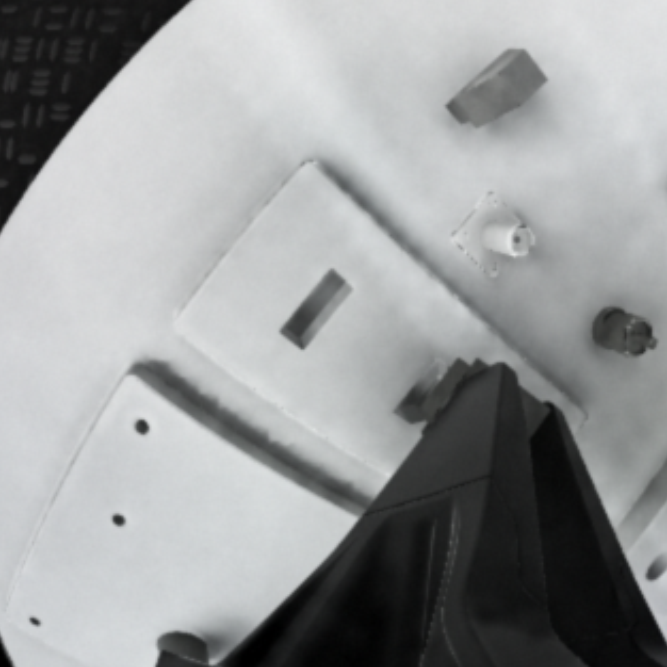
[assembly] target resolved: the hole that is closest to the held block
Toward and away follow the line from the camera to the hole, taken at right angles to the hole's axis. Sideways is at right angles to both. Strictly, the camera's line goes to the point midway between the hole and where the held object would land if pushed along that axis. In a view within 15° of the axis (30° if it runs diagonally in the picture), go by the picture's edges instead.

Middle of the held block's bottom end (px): (449, 392)
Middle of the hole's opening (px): (428, 394)
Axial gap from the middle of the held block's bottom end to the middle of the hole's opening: 11.6 mm
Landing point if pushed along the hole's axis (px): (431, 376)
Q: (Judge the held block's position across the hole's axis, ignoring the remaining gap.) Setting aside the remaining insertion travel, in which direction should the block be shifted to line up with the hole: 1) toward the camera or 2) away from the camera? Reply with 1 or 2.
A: 2
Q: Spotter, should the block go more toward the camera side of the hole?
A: No
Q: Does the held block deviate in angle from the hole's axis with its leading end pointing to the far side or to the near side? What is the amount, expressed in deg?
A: 0°
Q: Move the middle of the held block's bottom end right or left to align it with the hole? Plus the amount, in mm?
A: Left, 4.1 mm
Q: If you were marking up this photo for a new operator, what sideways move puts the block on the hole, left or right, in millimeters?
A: Left, 4.1 mm
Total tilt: 1°
